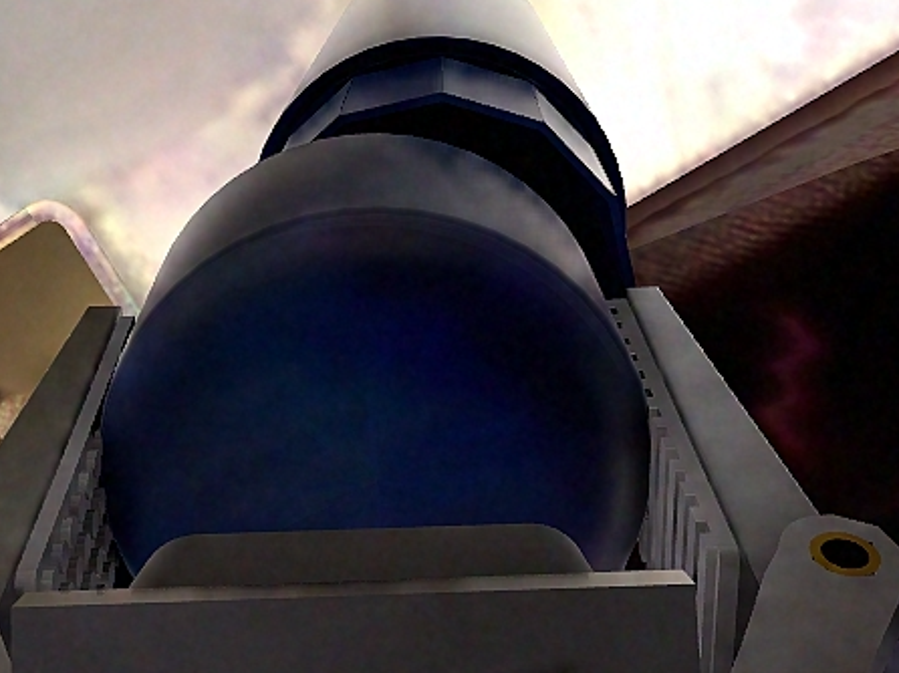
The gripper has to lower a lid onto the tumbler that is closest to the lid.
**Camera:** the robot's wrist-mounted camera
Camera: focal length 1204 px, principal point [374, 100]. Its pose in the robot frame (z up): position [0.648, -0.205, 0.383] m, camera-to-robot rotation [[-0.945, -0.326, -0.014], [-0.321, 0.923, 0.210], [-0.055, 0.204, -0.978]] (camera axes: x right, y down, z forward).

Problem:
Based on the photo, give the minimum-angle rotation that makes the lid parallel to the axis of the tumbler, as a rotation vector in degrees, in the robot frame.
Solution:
[1, 4, 0]
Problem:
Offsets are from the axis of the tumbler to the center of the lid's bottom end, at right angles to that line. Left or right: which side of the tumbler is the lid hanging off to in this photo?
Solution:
left
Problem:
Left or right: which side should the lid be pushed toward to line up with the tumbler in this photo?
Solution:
right
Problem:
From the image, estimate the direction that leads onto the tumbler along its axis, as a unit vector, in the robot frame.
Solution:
[0.00, 0.00, -1.00]
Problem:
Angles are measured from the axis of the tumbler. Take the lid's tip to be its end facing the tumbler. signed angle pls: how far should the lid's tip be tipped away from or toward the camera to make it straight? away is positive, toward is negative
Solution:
+2°
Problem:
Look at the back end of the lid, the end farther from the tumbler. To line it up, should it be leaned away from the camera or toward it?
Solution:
Toward it
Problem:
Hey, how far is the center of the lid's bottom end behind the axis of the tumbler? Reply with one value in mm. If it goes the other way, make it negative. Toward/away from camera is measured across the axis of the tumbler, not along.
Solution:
7
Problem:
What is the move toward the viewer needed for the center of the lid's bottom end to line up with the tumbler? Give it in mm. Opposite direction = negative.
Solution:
7
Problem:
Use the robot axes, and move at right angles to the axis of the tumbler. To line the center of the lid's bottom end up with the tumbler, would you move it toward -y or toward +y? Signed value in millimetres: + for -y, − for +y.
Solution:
9
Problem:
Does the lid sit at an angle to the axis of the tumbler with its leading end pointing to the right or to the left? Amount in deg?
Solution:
3° left
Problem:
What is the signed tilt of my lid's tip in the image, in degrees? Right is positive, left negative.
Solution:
-3°
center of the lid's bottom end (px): [375, 352]
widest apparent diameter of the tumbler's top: 399 px
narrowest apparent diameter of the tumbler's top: 370 px
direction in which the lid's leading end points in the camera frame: [0.00, -0.24, 0.97]
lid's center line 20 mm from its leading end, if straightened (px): [366, 416]
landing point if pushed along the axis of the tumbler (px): [378, 330]
